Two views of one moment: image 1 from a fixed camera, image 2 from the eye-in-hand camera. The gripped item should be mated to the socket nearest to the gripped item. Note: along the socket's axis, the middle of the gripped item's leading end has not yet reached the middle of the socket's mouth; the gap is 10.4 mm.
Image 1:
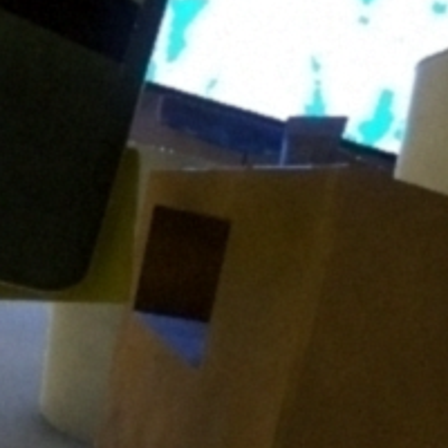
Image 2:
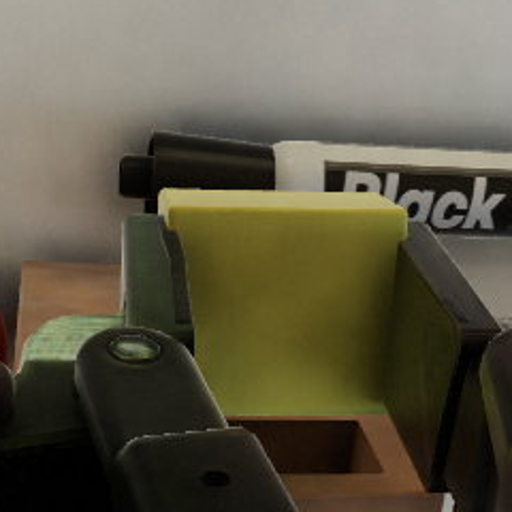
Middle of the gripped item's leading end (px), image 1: (106, 217)
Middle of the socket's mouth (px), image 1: (172, 273)
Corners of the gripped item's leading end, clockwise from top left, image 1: (88, 154), (143, 148), (131, 305), (81, 262)
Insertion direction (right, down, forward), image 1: [0.89, 0.15, 0.44]
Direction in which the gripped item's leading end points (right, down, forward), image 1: [0.90, 0.02, 0.44]
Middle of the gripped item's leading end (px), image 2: (267, 398)
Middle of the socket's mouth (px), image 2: (260, 445)
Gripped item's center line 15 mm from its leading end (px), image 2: (274, 295)
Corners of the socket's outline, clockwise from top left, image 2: (142, 417), (357, 420), (385, 473), (150, 472)
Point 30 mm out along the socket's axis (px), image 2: (283, 254)
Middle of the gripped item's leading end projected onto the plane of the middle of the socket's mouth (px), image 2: (258, 463)
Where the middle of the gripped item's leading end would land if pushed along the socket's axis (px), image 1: (183, 234)
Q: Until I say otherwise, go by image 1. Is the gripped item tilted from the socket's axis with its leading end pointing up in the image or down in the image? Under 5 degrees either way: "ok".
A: Up
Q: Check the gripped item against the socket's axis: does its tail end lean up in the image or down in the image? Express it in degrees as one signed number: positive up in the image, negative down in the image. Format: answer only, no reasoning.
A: -7
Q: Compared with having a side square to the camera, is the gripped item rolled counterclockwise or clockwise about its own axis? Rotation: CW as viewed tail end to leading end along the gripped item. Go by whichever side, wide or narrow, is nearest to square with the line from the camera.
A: Clockwise
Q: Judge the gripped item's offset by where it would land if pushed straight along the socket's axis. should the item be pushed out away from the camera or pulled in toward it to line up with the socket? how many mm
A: pushed out away from the camera, 1.5 mm
